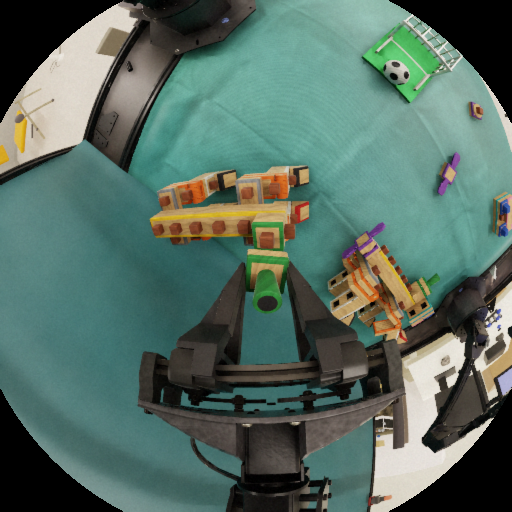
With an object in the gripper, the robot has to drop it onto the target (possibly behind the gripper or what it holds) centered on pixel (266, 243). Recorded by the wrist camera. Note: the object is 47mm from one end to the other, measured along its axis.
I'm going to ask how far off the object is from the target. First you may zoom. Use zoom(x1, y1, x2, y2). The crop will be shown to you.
zoom(200, 200, 310, 310)
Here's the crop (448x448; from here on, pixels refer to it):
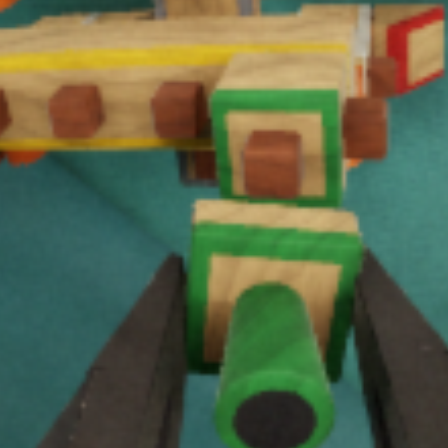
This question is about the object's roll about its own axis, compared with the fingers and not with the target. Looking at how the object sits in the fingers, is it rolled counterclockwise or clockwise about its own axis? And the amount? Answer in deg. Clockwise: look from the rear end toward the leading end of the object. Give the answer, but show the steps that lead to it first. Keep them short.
Across its leading end, its midline runs from [190, 267] to [343, 279]
Square in the fingers, that would run from [190, 277] to [344, 268]
So it's rolled about 9° clockwise
So: 9° clockwise
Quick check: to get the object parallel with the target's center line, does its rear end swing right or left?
left
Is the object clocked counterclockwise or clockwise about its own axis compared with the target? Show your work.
Across its leading end, its midline runs from [190, 267] to [343, 279]
Matched to the target, that would run from [190, 278] to [344, 267]
So it's rolled about 10° clockwise
So: clockwise
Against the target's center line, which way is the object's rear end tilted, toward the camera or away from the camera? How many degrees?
10° toward
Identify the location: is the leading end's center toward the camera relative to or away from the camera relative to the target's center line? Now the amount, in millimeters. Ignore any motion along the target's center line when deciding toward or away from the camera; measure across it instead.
1.9 mm away
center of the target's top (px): [269, 177]
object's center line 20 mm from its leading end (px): [270, 327]
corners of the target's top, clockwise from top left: [240, 153], [294, 154], [297, 201], [245, 200]
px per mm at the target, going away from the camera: 3.6
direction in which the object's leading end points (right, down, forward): [0.02, -0.44, 0.90]
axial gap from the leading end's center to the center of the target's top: 32.9 mm
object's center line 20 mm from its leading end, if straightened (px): [250, 337]
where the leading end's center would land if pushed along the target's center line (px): [289, 190]
